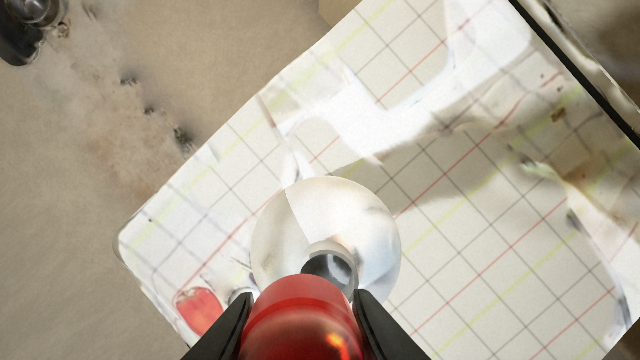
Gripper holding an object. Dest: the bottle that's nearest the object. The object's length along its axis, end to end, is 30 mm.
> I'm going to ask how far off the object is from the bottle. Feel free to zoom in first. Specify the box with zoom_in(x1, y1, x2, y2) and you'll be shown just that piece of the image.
zoom_in(230, 180, 410, 360)
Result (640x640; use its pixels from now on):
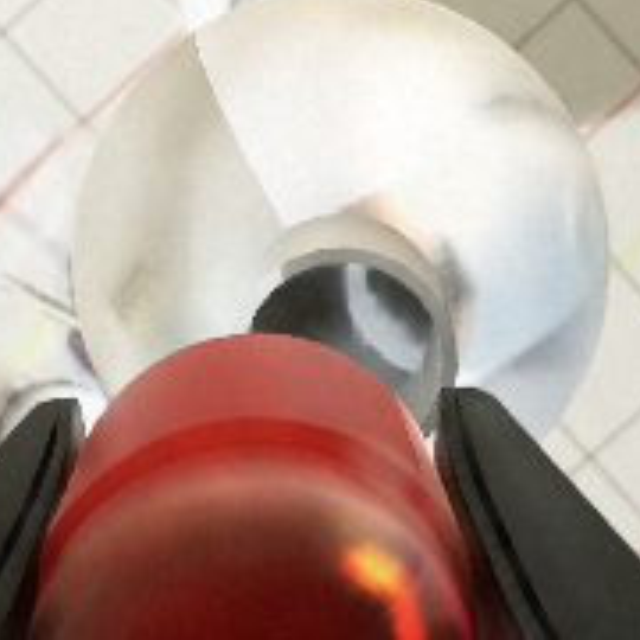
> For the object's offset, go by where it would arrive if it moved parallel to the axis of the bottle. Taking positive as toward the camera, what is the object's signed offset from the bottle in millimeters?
-4.0 mm
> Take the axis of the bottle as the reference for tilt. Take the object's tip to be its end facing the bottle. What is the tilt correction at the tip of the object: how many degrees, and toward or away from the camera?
3° toward the camera
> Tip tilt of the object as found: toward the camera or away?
As found, the tip is tilted 3° away from the camera.
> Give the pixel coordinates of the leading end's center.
x=255, y=510
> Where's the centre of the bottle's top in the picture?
x=342, y=361
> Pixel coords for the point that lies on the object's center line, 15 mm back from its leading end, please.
x=254, y=603
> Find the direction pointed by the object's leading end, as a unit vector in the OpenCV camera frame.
[-0.05, 0.02, 1.00]
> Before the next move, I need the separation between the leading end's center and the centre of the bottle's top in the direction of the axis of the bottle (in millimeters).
24.8 mm
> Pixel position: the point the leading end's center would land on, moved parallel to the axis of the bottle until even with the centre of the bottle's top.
x=272, y=397
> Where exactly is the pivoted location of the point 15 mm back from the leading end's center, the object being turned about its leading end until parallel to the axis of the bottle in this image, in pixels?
x=239, y=614
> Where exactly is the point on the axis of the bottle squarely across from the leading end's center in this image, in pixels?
x=343, y=466
